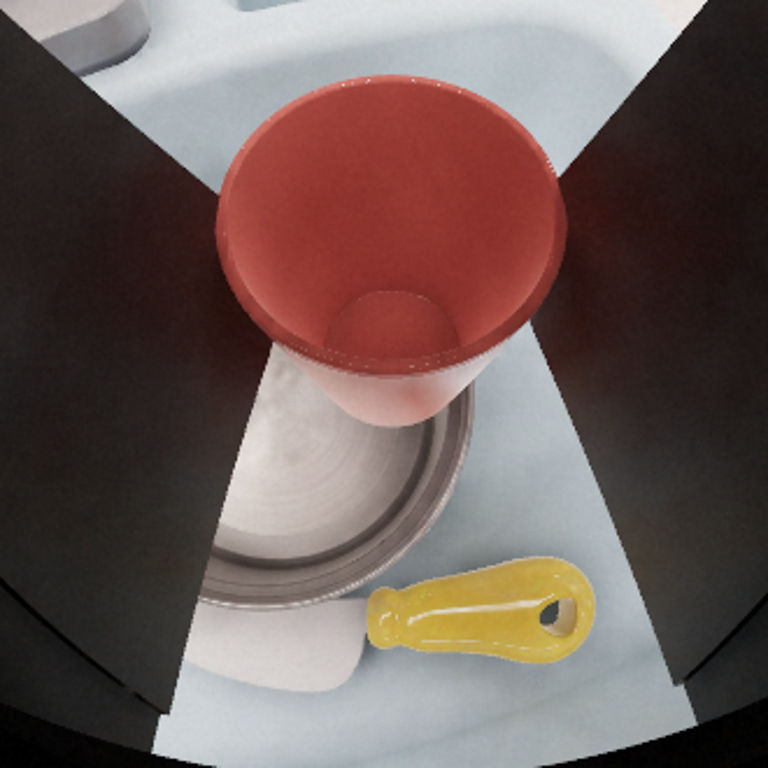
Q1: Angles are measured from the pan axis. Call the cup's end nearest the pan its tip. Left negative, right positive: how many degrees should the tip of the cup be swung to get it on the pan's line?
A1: -2°

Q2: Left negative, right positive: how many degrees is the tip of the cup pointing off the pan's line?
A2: 2°

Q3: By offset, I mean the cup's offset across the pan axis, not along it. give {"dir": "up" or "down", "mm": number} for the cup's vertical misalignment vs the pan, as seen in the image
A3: {"dir": "up", "mm": 6.1}

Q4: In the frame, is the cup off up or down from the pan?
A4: up

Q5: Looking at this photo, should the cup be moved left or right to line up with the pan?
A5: It should be moved left.

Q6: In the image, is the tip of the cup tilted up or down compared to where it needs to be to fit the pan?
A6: down

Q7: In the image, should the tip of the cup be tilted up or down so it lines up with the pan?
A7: up
